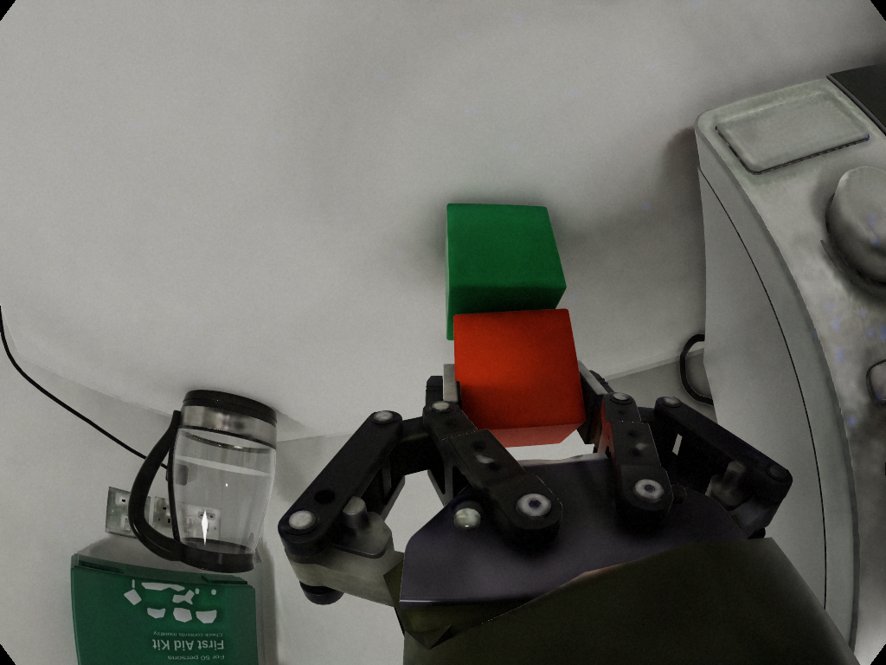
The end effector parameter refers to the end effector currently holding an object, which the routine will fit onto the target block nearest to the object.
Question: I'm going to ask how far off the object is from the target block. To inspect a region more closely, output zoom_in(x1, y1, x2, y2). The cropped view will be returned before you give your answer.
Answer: zoom_in(350, 250, 580, 480)
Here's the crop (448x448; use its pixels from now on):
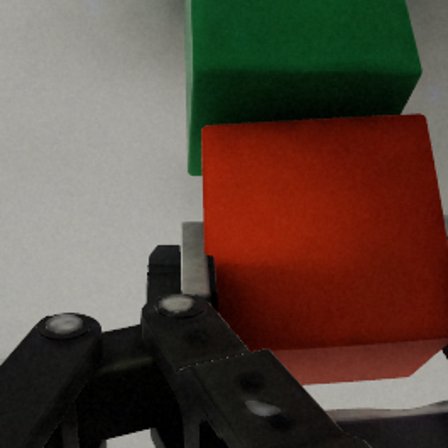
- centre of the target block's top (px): (294, 130)
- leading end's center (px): (309, 166)
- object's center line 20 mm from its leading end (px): (316, 243)
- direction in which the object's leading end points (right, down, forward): [-0.01, -0.89, 0.45]
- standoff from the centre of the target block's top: 4.6 mm
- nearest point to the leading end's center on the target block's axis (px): (296, 148)
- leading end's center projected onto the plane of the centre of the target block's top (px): (307, 150)
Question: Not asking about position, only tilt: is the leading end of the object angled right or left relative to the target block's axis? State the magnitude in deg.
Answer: 0 degrees
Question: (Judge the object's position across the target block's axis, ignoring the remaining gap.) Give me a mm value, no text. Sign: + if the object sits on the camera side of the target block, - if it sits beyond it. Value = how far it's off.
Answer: -10.3
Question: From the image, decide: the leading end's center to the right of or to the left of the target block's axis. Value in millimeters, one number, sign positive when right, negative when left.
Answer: 2.5
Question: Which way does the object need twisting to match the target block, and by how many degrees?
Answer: Clockwise, 7°
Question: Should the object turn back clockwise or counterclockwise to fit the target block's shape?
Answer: clockwise
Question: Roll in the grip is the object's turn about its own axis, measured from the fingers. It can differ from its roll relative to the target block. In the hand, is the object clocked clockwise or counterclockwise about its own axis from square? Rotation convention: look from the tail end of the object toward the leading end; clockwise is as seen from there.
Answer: counterclockwise
